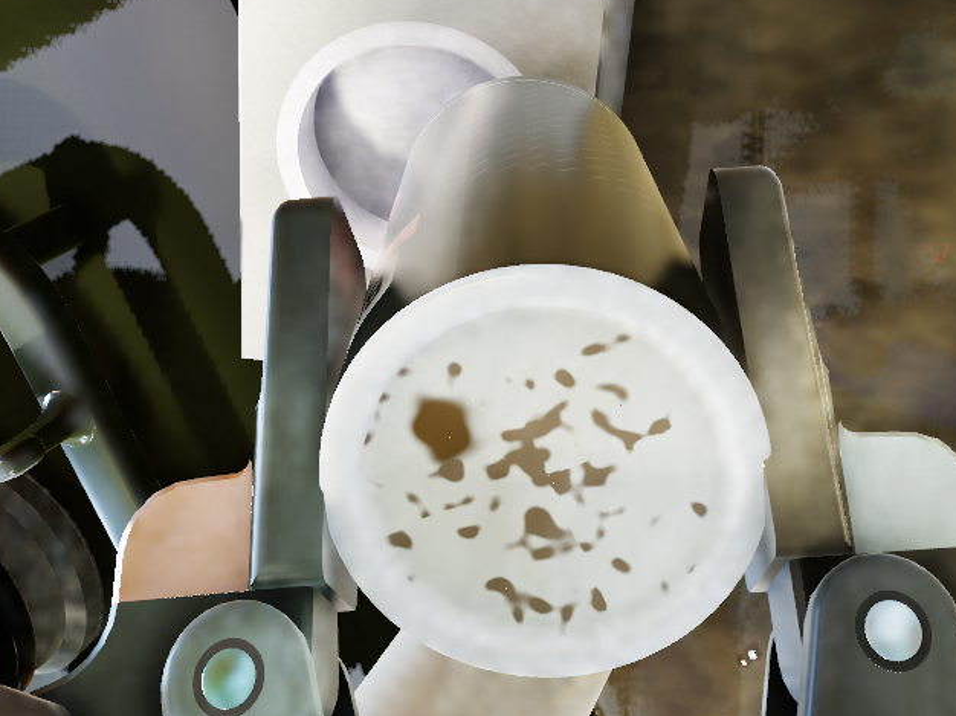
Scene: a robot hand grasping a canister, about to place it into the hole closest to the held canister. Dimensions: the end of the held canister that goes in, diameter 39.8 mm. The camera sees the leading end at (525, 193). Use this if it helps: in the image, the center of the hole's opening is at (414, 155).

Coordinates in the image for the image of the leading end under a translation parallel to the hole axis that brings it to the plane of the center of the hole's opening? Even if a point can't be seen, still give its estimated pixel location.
(528, 172)
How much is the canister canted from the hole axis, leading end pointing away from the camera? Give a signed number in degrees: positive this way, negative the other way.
8.6
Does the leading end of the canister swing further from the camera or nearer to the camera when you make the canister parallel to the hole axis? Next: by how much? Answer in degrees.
8.6 deg nearer
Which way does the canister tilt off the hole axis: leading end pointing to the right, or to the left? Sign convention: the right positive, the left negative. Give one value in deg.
-1.5
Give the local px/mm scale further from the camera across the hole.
5.4
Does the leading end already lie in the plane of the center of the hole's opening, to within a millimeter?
No
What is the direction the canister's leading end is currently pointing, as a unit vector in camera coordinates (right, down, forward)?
[0.01, -0.23, 0.97]
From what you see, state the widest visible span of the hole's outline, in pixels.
238
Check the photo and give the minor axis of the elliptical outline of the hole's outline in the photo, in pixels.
214
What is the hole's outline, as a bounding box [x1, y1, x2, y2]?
[297, 43, 531, 260]
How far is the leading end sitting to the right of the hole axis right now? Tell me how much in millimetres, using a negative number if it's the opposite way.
19.6
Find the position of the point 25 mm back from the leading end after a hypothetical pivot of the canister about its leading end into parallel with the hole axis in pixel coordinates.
(516, 264)
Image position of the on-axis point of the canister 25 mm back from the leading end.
(527, 242)
